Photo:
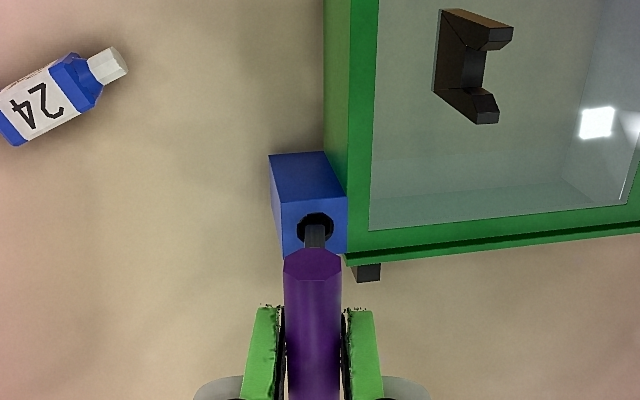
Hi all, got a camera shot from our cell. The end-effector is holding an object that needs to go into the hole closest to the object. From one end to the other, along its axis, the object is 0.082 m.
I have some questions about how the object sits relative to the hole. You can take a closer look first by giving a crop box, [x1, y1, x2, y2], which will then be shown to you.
[270, 190, 370, 290]
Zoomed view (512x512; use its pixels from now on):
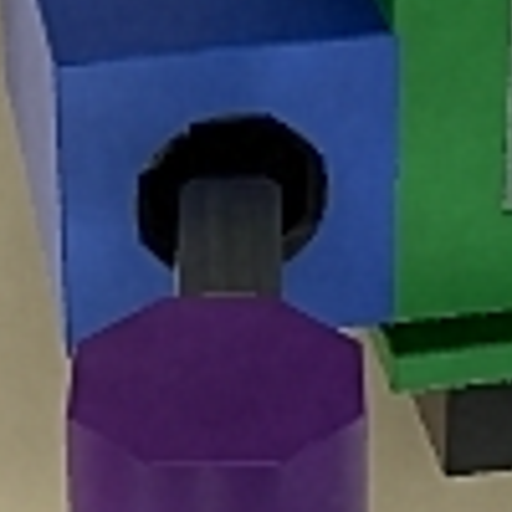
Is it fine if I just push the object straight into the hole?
No. Swing the object's rear end 10° right and 4° to the far side, pivoting on its leading end. Then push it straight in.
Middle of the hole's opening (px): (232, 200)
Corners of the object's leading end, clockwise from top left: (187, 170), (274, 169), (274, 244), (188, 245)
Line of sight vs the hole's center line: 33°
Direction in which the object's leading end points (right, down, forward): [0.00, -0.46, 0.89]
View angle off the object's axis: 31°
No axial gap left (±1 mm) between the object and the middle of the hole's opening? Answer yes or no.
Yes
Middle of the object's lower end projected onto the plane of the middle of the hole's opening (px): (229, 201)
